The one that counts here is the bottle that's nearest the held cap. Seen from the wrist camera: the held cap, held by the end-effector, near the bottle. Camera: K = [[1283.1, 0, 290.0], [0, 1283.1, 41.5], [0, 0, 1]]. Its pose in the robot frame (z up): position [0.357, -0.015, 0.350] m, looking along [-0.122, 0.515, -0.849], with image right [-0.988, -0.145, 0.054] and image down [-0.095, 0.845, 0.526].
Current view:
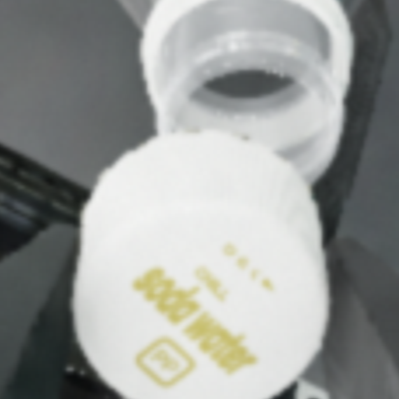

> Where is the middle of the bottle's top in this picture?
(251, 135)
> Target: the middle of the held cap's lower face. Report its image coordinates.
(201, 234)
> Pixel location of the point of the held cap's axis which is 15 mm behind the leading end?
(202, 301)
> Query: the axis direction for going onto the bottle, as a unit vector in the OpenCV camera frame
[-0.05, -0.53, 0.85]
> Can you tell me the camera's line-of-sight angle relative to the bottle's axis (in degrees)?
36.0°
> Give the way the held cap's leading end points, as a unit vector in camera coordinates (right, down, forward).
[-0.07, -0.38, 0.92]
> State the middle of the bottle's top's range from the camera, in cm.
17.8 cm
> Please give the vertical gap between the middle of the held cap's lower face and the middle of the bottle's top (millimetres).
16.8 mm
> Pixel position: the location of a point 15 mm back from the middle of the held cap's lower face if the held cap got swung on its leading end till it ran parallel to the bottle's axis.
(201, 317)
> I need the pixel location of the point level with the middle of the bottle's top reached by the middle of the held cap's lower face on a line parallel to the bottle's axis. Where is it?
(202, 156)
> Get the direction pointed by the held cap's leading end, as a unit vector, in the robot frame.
[-0.01, 0.16, -0.99]
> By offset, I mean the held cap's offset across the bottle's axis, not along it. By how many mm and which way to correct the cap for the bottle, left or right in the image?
6.9 mm right
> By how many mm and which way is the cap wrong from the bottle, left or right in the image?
6.9 mm left
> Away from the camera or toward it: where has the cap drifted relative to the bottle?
Away from it
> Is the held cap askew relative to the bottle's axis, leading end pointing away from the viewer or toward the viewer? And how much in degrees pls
Away, 9.3°
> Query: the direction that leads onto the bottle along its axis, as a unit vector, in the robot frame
[0.00, 0.00, -1.00]
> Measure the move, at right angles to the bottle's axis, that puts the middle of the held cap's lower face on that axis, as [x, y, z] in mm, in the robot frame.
[-6.4, -4.2, 0.0]
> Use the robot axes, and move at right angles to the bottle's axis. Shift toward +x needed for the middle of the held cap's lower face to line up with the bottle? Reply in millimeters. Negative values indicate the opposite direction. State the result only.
-6.4
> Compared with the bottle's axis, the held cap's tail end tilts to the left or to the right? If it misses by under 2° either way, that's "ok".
ok
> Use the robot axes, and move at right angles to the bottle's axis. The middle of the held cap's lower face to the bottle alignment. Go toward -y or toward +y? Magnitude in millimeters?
-y, 4.2 mm
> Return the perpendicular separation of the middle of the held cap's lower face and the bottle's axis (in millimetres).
7.6 mm
